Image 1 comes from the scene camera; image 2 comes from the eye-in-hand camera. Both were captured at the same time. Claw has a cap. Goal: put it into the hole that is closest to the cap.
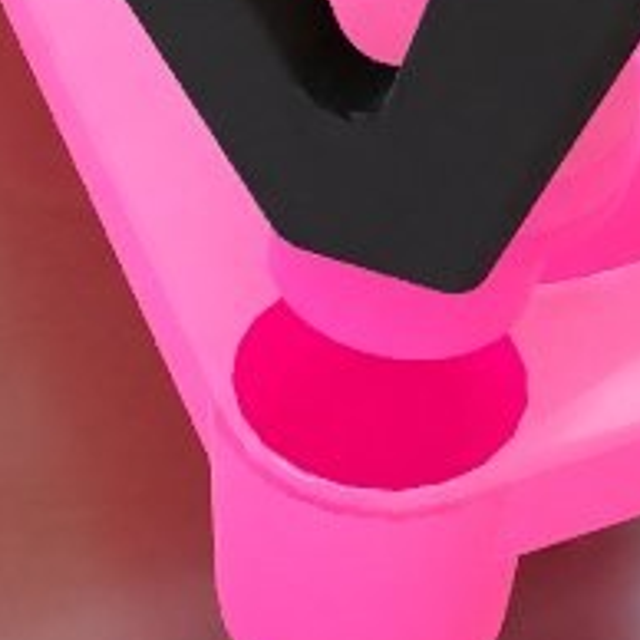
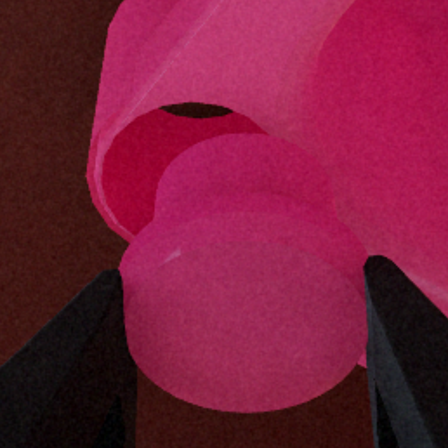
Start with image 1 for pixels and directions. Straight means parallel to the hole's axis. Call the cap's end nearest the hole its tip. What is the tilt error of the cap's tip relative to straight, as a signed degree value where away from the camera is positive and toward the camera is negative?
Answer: +3°

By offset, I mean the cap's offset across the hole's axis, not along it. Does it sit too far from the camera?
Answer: Yes.

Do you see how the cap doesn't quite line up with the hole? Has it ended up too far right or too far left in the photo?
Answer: It's ended up too far right.

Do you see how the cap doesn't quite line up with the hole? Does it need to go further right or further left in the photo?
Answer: It needs to go further left.

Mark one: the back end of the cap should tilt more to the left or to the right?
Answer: left

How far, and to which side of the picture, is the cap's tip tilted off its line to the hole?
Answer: 5° to the left
